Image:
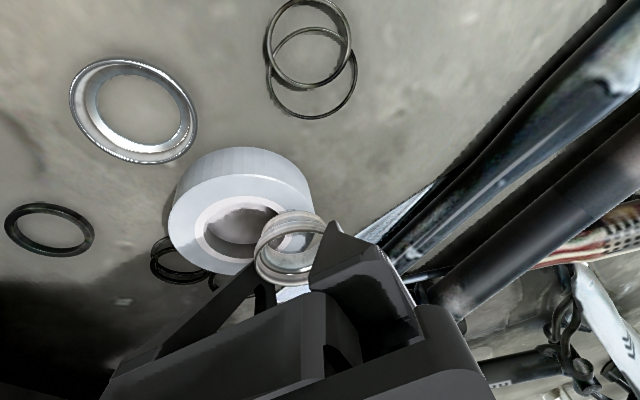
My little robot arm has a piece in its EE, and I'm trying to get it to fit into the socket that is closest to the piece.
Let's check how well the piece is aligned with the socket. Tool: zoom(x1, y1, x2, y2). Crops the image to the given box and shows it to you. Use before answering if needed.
zoom(140, 80, 450, 390)
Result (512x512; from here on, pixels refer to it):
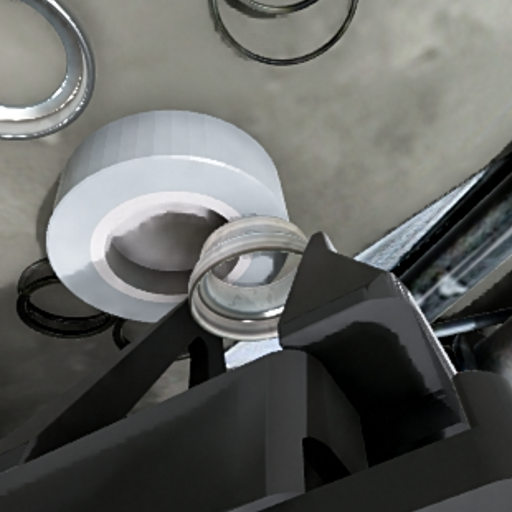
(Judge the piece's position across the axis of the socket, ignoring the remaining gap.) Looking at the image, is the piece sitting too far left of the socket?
No
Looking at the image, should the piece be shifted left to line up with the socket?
Yes
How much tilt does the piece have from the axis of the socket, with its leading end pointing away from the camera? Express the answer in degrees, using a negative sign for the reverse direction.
0.4
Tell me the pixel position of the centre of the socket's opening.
(174,252)
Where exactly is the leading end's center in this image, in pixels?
(255,254)
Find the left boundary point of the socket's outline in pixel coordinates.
(105,258)
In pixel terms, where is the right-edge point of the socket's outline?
(241,246)
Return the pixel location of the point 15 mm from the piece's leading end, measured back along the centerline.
(260,292)
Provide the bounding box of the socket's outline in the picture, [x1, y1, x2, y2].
[104, 202, 241, 295]
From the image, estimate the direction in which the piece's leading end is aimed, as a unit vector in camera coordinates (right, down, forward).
[-0.17, -0.64, 0.75]
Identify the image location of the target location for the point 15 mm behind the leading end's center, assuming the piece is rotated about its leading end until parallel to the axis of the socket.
(261,292)
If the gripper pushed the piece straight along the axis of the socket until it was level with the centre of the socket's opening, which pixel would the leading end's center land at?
(254,248)
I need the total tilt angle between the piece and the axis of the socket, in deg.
0.4°
